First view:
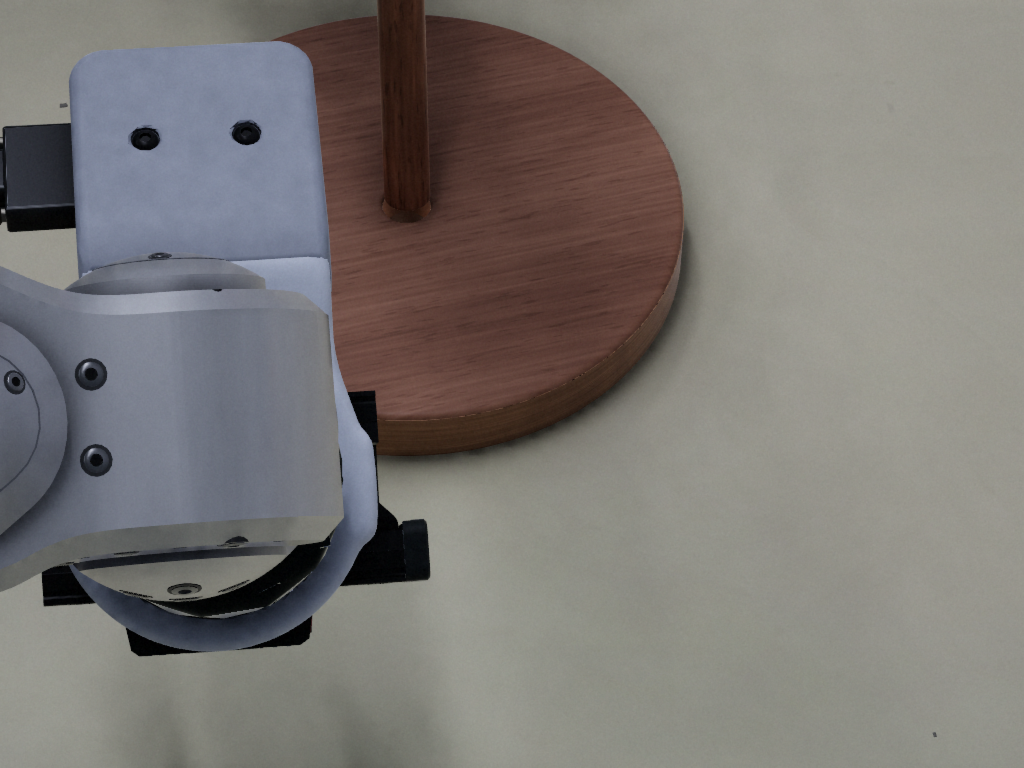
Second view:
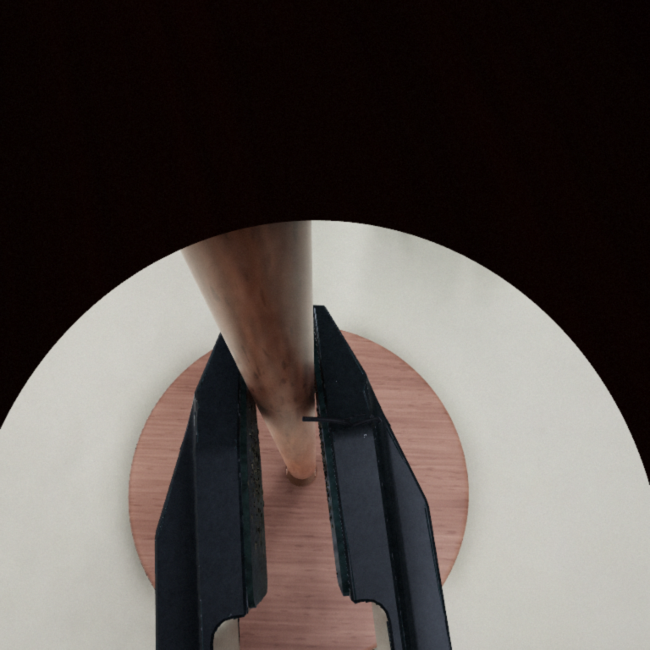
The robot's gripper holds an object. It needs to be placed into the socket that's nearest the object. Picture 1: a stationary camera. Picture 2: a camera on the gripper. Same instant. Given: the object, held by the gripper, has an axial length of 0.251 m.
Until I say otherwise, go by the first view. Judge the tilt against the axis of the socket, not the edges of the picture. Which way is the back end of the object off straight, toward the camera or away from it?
Away from the camera, by 10°.
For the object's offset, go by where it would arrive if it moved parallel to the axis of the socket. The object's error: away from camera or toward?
Toward the camera.
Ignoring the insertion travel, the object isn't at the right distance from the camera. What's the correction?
Move it farther from the camera.
